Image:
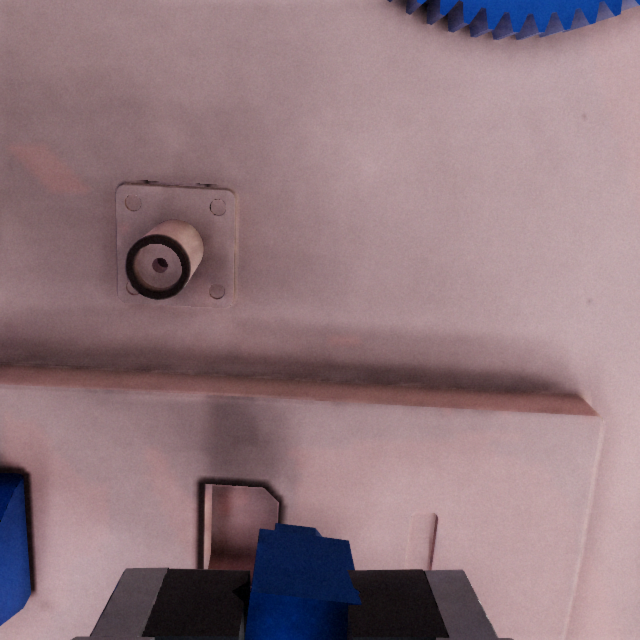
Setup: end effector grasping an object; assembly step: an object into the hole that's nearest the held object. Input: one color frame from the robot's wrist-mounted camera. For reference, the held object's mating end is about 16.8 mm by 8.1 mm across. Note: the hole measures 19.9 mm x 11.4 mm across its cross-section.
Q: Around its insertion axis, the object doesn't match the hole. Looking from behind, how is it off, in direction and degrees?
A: Clockwise by 4°
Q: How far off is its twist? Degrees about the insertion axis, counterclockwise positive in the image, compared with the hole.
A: -4
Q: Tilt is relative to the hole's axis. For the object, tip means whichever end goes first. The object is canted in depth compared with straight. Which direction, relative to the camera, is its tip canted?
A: Away from the camera
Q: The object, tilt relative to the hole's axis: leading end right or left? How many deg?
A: Right, 1°
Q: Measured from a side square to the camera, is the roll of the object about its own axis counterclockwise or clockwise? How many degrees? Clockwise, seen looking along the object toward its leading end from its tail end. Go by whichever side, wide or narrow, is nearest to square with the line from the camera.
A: Clockwise, 6°
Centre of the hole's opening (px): [240, 543]
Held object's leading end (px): [295, 581]
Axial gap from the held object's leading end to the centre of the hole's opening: 9 mm
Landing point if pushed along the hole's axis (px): [295, 544]
